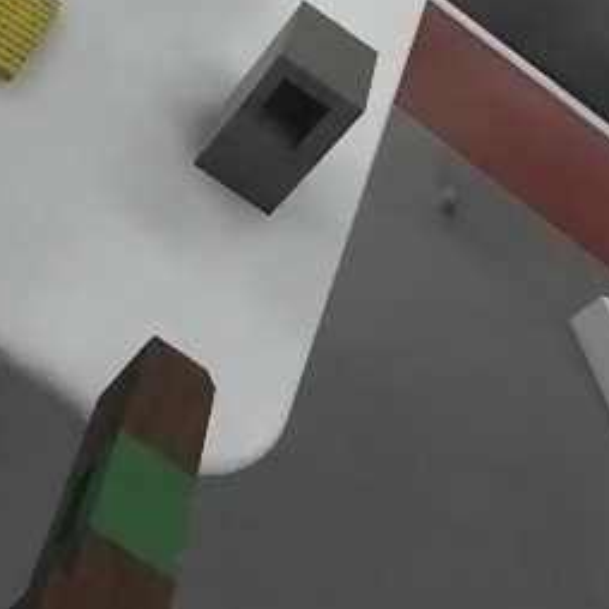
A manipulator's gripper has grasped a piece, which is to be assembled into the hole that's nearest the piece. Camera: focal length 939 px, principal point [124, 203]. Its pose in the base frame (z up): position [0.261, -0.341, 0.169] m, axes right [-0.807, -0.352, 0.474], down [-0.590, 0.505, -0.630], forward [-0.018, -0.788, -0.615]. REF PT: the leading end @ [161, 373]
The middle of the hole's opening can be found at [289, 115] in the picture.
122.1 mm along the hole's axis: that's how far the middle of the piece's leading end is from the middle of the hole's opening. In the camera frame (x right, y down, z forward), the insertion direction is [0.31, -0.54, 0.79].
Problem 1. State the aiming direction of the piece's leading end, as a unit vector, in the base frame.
[0.09, -0.99, -0.13]
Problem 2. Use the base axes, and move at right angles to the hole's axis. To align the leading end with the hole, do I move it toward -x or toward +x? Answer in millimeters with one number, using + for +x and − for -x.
-7
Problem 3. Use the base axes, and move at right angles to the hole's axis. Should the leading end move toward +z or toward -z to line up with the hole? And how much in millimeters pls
-z, 2 mm
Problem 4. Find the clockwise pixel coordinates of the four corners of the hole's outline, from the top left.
[284, 77], [330, 109], [293, 151], [249, 120]
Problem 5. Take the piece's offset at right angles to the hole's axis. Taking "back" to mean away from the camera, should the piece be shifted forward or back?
back
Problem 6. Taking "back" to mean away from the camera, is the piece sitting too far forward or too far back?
too far forward
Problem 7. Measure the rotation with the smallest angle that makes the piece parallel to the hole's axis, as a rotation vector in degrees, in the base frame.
[-8, 0, -2]
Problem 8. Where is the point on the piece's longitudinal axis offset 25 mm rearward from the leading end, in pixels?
[135, 462]
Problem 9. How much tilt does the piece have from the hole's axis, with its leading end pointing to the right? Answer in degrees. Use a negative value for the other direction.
-4
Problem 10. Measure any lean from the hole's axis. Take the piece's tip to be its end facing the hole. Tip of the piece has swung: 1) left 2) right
1
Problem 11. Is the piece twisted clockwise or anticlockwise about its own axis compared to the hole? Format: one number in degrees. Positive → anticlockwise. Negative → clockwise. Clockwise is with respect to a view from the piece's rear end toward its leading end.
-2
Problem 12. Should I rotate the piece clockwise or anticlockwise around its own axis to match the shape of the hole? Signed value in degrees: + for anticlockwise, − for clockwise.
2
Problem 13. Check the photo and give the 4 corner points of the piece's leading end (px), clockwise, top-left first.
[155, 331], [210, 369], [167, 414], [113, 378]
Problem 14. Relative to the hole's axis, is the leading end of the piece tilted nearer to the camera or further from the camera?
Further
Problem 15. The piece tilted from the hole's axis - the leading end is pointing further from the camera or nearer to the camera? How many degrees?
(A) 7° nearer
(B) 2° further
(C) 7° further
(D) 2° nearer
C
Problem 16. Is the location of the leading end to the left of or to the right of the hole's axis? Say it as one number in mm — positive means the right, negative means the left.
-6
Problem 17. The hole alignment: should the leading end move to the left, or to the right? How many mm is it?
Right, 6 mm
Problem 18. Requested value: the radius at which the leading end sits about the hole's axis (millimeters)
7 mm
